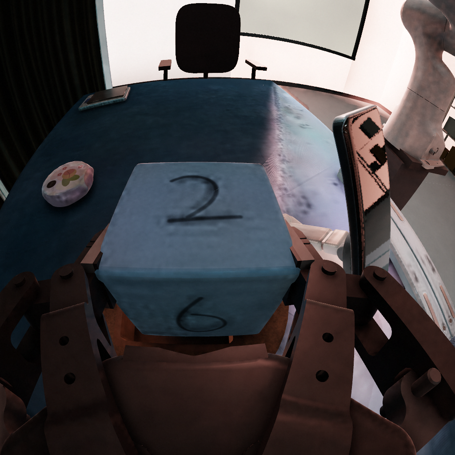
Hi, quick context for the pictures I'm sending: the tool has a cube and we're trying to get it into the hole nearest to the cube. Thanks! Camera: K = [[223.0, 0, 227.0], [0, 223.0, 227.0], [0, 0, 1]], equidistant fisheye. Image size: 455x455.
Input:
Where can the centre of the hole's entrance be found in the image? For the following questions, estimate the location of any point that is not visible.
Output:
[175, 289]
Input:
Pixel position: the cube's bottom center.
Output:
[199, 283]
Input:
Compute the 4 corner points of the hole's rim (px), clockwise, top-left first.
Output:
[133, 243], [226, 243], [233, 343], [119, 340]
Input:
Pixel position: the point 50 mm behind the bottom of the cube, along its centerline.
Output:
[196, 230]
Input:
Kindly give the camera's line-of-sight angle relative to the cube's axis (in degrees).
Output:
29.5°
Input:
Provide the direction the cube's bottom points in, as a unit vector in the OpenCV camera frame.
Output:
[-0.07, 0.69, 0.72]
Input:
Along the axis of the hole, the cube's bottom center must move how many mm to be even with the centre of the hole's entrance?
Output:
8 mm
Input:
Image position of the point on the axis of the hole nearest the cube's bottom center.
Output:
[174, 285]
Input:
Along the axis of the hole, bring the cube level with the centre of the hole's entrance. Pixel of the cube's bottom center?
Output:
[199, 288]
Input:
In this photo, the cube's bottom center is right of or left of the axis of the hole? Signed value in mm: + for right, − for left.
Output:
16
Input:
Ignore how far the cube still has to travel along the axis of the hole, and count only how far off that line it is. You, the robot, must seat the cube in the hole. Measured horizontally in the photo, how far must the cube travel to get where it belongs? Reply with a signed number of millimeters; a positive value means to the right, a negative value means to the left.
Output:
-16 mm
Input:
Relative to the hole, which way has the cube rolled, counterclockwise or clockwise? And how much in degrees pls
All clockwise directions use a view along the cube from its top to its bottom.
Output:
Counterclockwise, 0.3°
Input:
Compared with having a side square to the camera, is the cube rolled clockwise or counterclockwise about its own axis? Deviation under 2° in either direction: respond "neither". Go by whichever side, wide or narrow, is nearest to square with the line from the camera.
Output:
Clockwise
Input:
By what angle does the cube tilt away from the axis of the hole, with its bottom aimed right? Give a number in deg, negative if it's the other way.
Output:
-1.8
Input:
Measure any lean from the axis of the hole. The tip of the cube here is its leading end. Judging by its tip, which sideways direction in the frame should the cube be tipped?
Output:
Right
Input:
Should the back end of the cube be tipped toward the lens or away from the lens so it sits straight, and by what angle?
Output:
Toward the lens, 5.7°
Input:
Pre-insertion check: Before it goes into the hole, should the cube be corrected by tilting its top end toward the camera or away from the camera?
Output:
Its top end should be tilted 5.7° toward the camera.
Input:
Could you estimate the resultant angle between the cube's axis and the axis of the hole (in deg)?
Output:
5.9°
